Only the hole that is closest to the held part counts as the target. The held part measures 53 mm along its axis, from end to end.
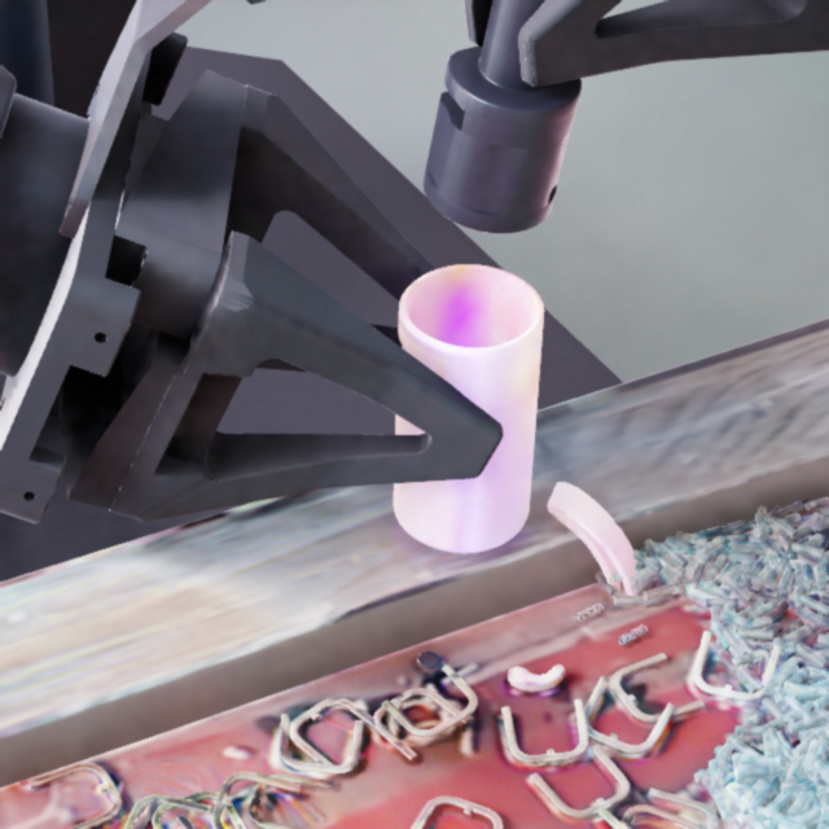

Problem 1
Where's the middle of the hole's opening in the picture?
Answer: (471, 306)
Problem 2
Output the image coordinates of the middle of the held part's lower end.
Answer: (487, 195)
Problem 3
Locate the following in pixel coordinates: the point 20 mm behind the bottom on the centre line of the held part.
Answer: (504, 117)
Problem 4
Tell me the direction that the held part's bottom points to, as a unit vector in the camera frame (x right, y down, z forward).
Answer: [-0.16, 0.73, 0.66]
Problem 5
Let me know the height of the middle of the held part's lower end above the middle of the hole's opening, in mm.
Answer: 28.2
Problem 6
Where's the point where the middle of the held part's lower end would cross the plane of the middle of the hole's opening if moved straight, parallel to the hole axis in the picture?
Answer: (481, 303)
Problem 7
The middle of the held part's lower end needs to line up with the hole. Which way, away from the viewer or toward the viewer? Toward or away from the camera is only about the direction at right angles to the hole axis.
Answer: toward
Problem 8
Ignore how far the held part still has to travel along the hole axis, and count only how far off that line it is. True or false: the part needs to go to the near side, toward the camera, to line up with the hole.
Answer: True
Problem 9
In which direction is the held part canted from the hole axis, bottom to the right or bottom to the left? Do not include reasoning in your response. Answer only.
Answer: left
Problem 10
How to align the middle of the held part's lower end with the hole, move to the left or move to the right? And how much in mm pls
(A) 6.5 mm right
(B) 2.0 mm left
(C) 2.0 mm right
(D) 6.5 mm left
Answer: B
